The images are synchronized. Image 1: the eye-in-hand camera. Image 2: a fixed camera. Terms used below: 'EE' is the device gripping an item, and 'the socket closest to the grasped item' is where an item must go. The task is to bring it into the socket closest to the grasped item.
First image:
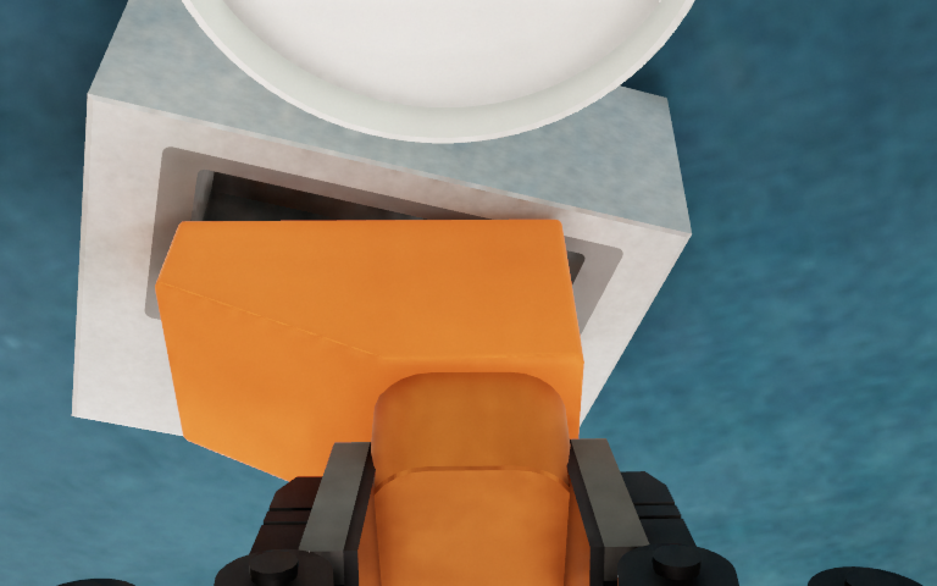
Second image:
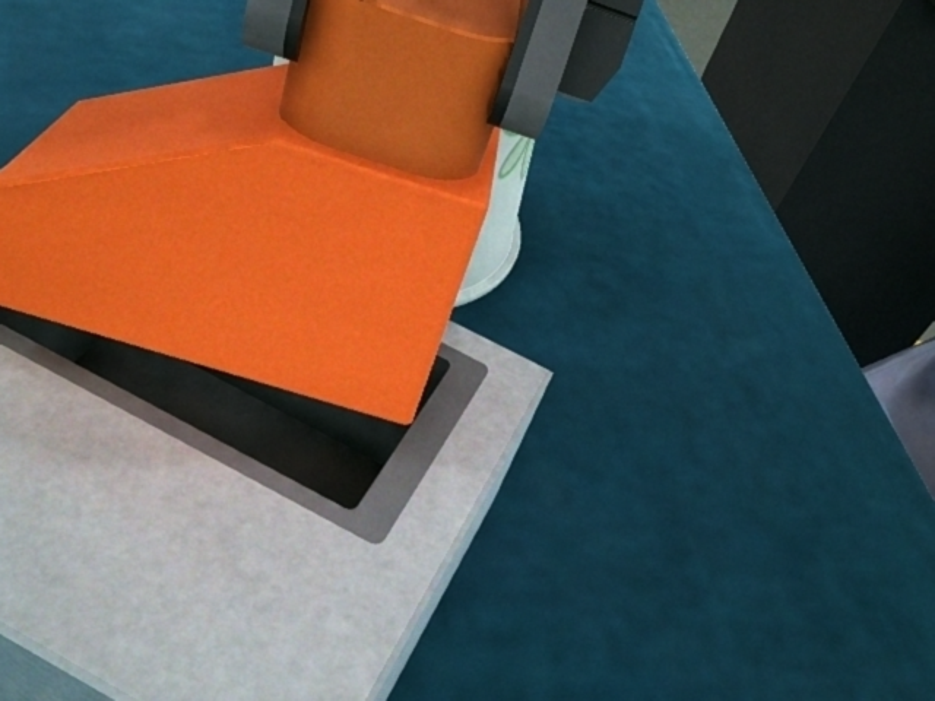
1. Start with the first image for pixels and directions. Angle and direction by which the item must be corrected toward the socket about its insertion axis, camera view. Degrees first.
16° clockwise
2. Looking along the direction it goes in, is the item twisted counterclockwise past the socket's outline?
Yes.
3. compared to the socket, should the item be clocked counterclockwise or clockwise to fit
clockwise
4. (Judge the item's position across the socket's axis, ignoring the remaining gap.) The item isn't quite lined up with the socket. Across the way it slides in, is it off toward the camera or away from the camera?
toward
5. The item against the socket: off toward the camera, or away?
toward the camera
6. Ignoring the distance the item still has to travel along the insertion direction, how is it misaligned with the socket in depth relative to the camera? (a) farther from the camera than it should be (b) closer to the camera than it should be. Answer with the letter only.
b
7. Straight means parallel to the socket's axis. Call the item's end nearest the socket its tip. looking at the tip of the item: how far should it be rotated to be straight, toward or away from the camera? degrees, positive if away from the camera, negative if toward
-11°
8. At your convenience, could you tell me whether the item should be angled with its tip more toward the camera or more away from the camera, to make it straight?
Toward
